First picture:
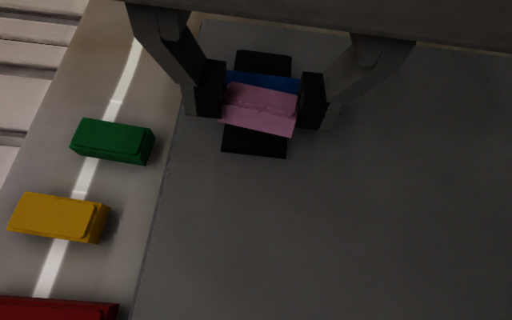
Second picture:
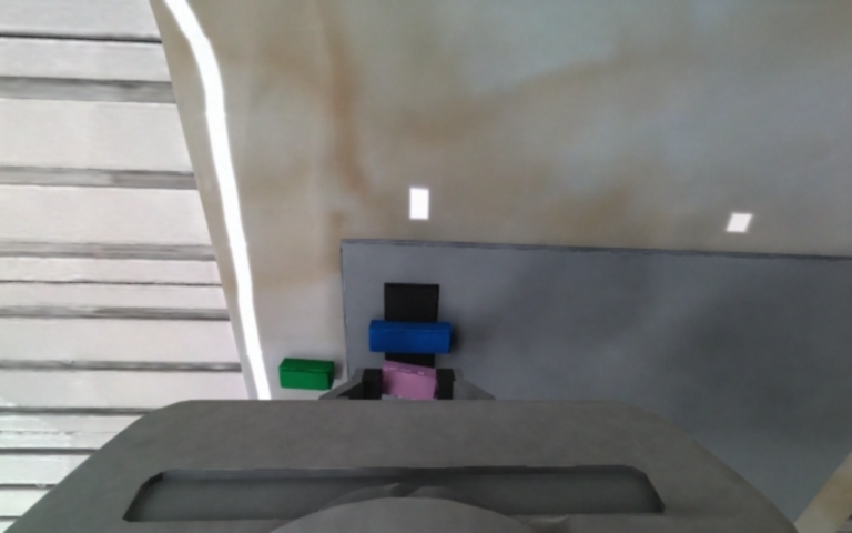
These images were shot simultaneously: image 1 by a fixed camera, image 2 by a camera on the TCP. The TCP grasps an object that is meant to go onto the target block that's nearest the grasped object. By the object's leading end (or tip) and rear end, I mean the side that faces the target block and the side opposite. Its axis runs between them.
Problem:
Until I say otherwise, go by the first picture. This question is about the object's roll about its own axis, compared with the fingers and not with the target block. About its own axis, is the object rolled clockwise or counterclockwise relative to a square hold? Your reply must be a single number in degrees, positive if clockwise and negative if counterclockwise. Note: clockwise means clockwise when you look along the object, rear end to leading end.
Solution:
10
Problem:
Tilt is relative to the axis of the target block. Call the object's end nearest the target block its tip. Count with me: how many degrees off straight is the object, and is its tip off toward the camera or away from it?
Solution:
20 degrees, toward the camera.
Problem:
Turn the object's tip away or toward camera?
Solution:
away
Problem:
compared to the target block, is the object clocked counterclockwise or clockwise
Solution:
clockwise
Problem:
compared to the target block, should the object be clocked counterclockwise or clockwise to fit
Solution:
counterclockwise
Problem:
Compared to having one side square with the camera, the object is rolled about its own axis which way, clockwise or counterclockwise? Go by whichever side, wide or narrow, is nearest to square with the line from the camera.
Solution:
clockwise
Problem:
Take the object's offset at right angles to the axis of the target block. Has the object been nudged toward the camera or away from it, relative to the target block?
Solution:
Toward it
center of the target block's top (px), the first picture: (261, 85)
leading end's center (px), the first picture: (258, 118)
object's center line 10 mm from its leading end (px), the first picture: (260, 99)
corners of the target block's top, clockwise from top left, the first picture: (216, 68), (308, 79), (307, 102), (212, 91)
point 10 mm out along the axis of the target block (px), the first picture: (263, 71)
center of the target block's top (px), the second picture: (410, 343)
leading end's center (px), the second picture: (409, 377)
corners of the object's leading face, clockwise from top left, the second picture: (384, 360), (437, 369), (433, 395), (379, 386)
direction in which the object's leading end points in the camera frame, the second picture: [-0.04, -0.03, 1.00]
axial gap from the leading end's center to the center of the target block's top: 4.0 mm
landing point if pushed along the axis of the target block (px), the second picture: (409, 373)
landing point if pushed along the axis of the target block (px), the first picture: (257, 123)
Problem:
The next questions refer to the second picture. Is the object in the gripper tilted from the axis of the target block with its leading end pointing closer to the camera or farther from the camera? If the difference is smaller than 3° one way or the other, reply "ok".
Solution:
farther
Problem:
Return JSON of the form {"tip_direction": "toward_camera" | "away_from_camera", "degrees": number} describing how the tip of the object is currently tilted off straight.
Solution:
{"tip_direction": "away_from_camera", "degrees": 20}
